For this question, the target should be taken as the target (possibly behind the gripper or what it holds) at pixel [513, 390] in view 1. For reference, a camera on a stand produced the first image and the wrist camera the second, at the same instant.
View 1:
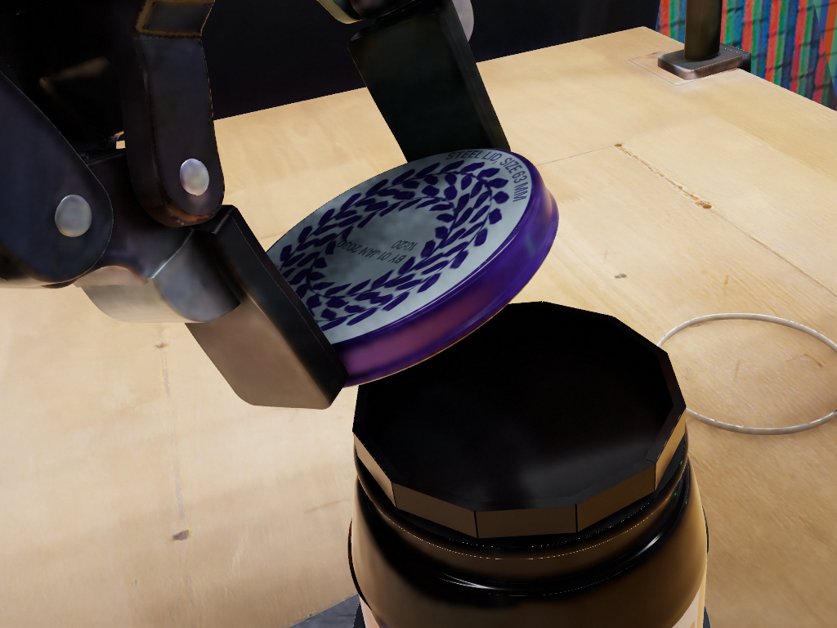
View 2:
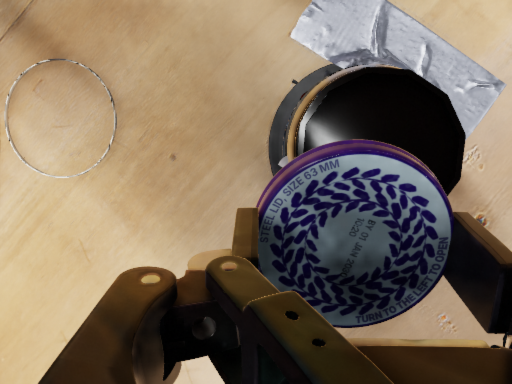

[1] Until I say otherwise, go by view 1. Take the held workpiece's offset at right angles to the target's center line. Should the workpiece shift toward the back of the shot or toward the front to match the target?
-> Toward the front
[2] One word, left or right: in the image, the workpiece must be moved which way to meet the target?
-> right
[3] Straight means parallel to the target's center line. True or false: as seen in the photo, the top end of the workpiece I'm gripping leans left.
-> True
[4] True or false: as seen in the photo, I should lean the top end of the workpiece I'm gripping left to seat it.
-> False
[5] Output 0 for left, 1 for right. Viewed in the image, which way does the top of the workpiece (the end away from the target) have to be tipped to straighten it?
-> 1
